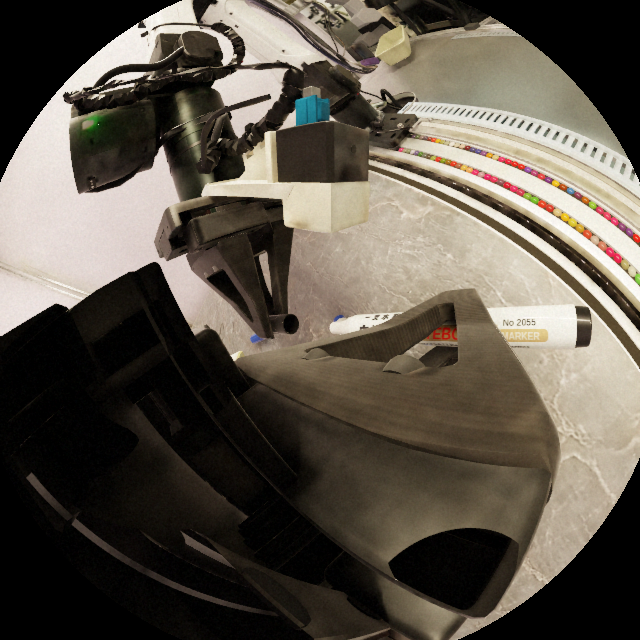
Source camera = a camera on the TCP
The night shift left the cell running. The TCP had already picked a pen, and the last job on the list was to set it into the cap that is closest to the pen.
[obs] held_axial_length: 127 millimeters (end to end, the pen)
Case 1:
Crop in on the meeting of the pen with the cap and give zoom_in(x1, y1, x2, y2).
zoom_in(250, 270, 370, 390)
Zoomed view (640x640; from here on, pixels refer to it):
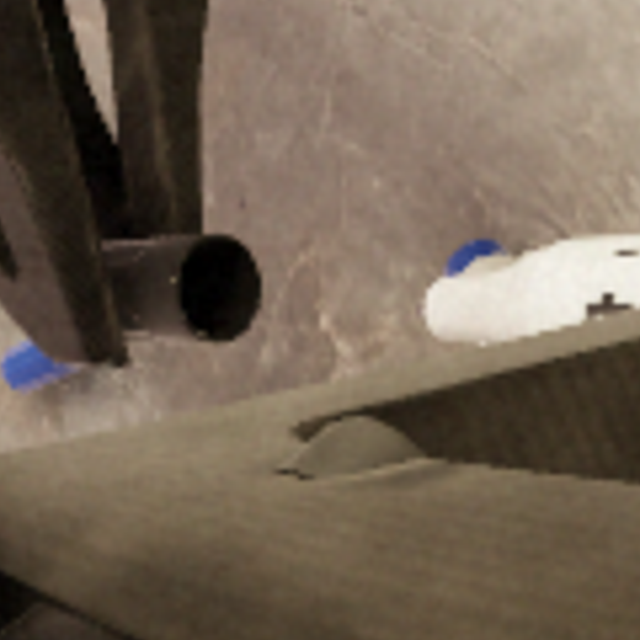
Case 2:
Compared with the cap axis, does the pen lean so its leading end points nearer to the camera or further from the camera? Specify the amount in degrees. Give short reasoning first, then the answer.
If it were straight, the pen would be seen about 46° from end-on
It's seen about 39° from end-on
Its tail end leans 46 - 39 = 7° nearer to the camera, so its leading end points further from the camera
Answer: 7 degrees further
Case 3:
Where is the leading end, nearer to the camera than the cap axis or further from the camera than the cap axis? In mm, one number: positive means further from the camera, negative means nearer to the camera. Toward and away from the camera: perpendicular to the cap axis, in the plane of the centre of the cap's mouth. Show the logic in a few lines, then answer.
Leading end at (419, 308), cap at (219, 288)
Gap along the axis ≈ 32.3 mm
Pushed straight in, it lands at (237, 308)
Its miss has a component of 17.5 px further from the camera
Scale that way ≈ 6.16 px/mm
Offset = 17.5 / 6.16 = 2.8 mm
Answer: 2.8
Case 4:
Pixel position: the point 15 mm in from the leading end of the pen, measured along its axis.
(512, 309)
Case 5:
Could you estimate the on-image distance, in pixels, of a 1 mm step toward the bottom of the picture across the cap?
7.9
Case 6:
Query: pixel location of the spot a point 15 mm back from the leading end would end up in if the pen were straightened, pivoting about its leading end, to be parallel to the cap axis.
(525, 308)
